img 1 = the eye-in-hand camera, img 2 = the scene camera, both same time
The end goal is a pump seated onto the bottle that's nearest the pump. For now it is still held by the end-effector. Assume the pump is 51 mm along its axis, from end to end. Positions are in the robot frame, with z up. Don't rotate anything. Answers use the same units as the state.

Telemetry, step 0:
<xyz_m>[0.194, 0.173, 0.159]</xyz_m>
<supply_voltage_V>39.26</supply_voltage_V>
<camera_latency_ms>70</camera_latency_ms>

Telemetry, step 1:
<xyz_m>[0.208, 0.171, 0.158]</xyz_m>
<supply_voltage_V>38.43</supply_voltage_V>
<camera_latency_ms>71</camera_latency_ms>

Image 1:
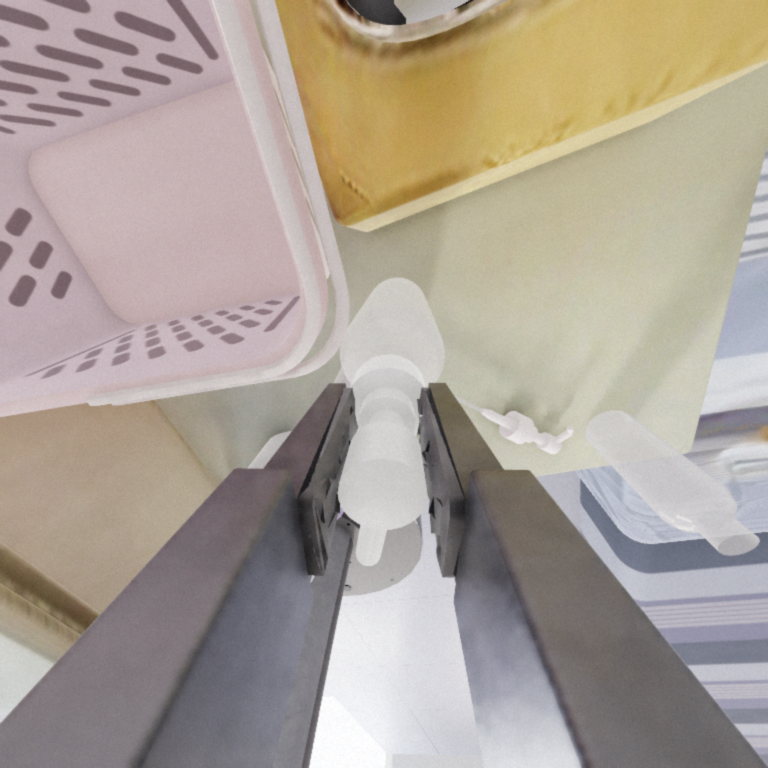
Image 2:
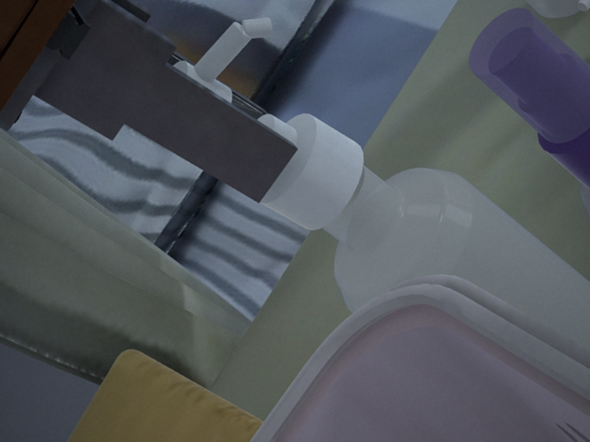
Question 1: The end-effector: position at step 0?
[0.194, 0.173, 0.159]
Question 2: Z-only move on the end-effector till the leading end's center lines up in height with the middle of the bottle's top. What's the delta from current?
[0.000, 0.000, -0.015]
